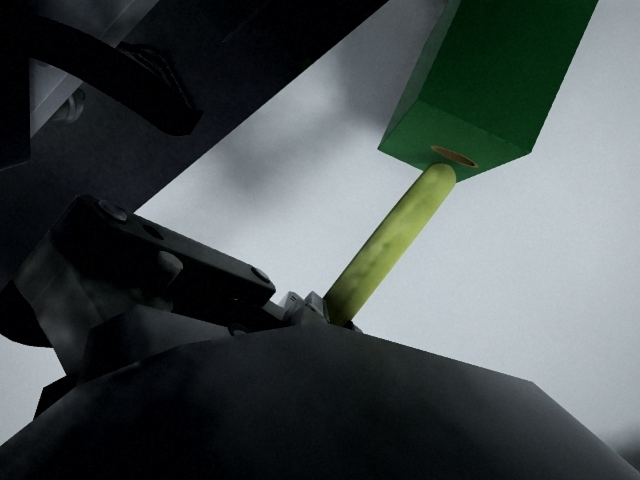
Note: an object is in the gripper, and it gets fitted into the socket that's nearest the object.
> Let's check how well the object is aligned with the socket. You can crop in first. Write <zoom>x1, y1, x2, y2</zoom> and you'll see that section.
<zoom>330, 110, 510, 290</zoom>
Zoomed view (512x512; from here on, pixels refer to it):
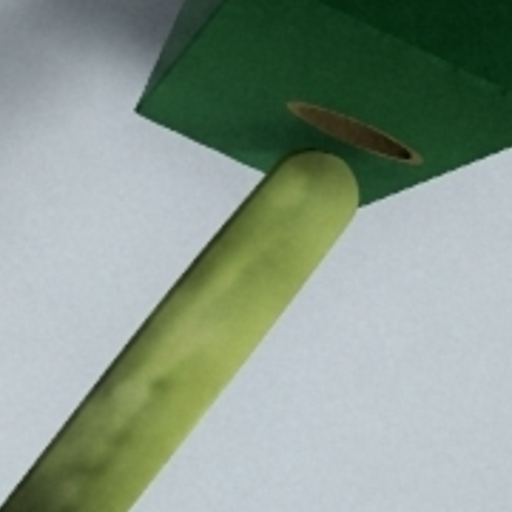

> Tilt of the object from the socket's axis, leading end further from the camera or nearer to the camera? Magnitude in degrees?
further, 5 degrees

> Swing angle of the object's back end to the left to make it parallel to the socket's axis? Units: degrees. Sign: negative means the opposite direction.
-13

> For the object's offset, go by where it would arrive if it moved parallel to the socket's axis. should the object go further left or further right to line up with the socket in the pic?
further right

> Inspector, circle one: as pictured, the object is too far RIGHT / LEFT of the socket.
Left

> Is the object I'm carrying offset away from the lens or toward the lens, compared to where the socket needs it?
It's offset away from the lens.

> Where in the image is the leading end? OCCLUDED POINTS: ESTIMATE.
(334, 165)

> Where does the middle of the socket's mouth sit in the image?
(354, 132)

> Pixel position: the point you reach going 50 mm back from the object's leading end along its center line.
(108, 453)

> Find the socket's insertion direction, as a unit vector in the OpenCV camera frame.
[0.41, -0.91, 0.03]

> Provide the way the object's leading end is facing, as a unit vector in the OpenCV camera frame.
[0.62, -0.78, 0.07]

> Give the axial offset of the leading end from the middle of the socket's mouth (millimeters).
2.9 mm

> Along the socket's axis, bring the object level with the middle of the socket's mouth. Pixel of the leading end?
(343, 145)
